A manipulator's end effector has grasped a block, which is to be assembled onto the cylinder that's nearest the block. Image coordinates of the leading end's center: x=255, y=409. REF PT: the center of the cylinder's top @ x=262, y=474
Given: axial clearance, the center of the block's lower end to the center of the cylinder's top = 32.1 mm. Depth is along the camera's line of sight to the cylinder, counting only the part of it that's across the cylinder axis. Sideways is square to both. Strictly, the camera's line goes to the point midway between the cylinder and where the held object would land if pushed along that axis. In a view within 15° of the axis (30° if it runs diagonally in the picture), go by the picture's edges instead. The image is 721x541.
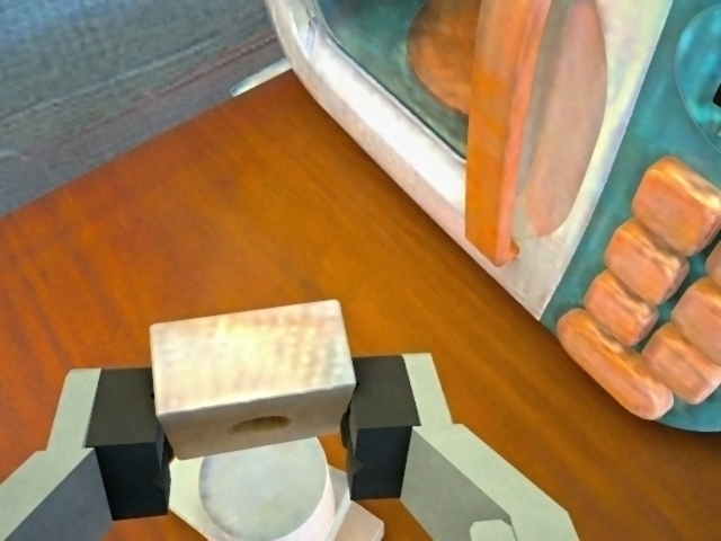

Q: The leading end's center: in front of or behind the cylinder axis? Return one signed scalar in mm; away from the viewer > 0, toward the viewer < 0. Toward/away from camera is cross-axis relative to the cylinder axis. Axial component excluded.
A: 1.6
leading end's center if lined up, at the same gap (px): x=237, y=426
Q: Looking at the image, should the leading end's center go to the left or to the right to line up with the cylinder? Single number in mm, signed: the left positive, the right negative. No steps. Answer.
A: 4.1
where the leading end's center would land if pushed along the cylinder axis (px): x=276, y=459
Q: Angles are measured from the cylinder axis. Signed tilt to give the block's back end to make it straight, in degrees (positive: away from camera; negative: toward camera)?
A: +7.3°
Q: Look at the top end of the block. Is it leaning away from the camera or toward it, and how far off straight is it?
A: Toward the camera, 7.3 degrees
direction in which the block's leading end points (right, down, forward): [-0.12, 0.46, 0.88]
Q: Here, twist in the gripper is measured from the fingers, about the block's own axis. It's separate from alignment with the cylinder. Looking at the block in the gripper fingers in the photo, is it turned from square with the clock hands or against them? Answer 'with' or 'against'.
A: against
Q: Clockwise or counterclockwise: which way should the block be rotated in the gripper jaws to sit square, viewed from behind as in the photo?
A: Clockwise
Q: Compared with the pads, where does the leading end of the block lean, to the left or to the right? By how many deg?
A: 0.0°
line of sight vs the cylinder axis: 17.8°
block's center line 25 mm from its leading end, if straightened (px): x=230, y=352
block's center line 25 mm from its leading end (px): x=253, y=362
